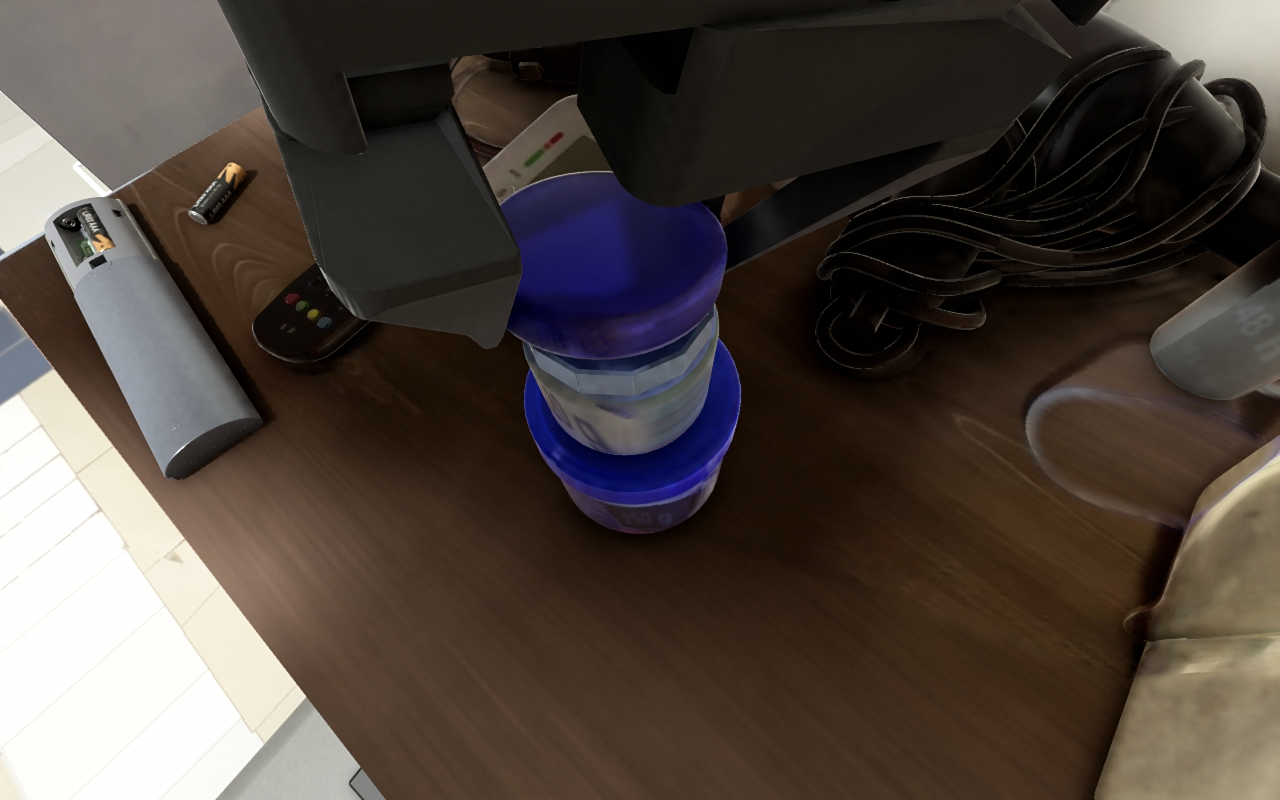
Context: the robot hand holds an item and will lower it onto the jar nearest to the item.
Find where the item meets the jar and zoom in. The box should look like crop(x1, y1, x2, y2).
crop(440, 30, 840, 430)
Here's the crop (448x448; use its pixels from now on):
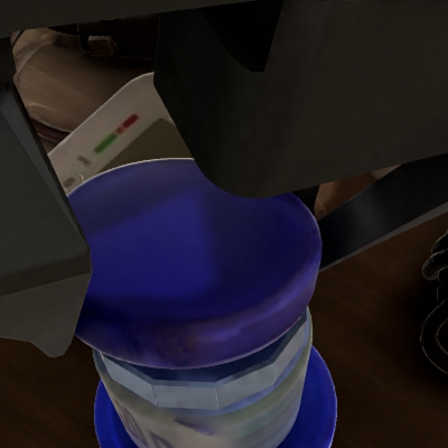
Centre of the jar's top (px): (195, 290)
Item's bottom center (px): (180, 278)
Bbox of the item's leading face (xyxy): [49, 204, 308, 373]
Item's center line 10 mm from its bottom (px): (180, 241)
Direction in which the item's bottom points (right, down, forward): [-0.05, 0.61, 0.79]
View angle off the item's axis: 50°
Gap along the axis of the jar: 6.4 mm
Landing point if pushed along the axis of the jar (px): (183, 296)
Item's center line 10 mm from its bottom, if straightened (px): (175, 247)
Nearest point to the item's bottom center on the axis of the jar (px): (193, 272)

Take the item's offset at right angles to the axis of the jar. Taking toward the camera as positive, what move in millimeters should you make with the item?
-1.1 mm

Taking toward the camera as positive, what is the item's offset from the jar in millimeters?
1.1 mm

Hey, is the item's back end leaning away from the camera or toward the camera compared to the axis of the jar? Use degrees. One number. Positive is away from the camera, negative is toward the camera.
10

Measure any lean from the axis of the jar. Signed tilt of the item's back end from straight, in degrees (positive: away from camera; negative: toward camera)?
+10°

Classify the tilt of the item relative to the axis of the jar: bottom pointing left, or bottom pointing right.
Left

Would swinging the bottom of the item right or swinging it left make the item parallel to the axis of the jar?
Right

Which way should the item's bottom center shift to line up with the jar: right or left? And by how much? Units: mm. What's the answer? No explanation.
Right, 3.0 mm

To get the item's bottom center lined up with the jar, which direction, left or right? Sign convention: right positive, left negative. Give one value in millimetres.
3.0
